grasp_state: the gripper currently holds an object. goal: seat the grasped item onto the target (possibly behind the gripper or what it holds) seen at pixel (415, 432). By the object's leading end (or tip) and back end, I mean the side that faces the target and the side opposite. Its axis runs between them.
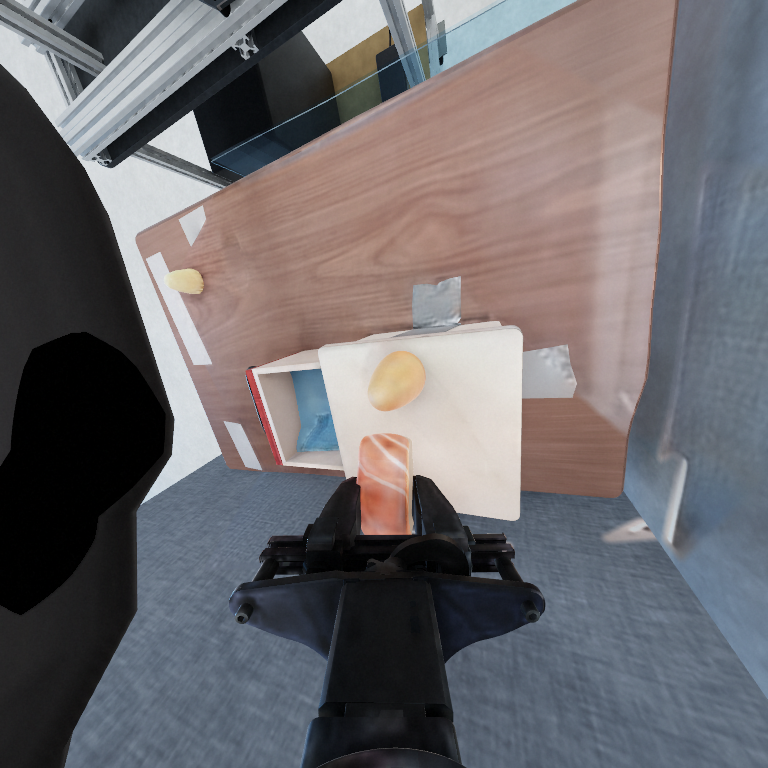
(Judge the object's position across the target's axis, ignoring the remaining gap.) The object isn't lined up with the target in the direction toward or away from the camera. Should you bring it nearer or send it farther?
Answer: Nearer
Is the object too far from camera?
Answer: Yes
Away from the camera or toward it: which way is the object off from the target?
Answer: away
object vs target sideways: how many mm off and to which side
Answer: 2.1 mm, left
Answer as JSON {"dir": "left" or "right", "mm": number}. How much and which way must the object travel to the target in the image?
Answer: {"dir": "right", "mm": 2.1}
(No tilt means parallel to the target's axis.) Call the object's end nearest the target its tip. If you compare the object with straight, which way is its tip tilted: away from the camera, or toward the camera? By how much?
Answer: Away from the camera, 19 degrees
